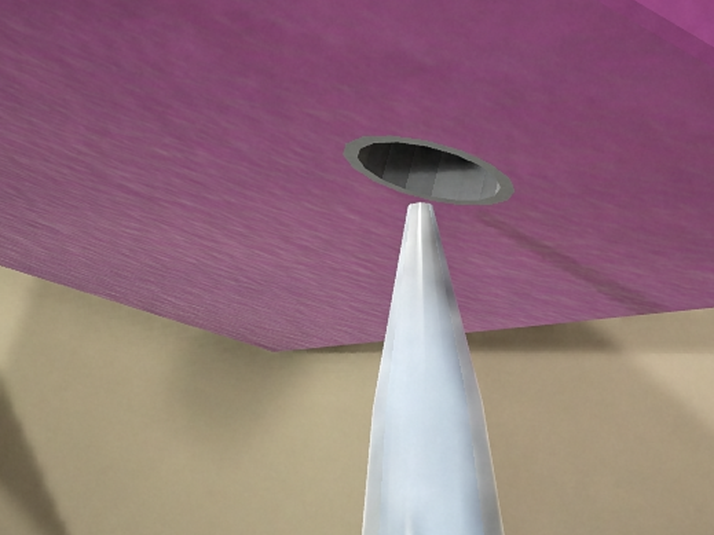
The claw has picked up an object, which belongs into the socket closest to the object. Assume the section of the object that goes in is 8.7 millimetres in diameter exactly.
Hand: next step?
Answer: Swing the object's tail end 16° left, pivoting on its leading end. Move the object 2.1 mm closer to the camera. Then guide it straight in.

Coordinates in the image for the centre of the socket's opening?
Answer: [428, 172]

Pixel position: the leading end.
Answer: [420, 206]

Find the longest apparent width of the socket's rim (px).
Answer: 145 px

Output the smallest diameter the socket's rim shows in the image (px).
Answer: 47 px

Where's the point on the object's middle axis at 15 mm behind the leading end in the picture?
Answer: [429, 437]

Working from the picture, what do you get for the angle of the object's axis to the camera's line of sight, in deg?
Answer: 74°

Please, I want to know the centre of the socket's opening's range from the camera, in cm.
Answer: 7.3 cm

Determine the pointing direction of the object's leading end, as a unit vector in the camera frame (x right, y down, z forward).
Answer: [-0.06, -0.95, 0.30]

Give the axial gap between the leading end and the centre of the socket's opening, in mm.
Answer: 1.7 mm

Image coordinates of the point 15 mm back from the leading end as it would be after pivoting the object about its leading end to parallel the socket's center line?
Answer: [362, 431]

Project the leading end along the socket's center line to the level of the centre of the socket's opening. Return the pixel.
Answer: [426, 182]

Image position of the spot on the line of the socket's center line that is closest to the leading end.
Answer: [422, 196]

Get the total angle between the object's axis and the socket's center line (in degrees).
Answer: 16°
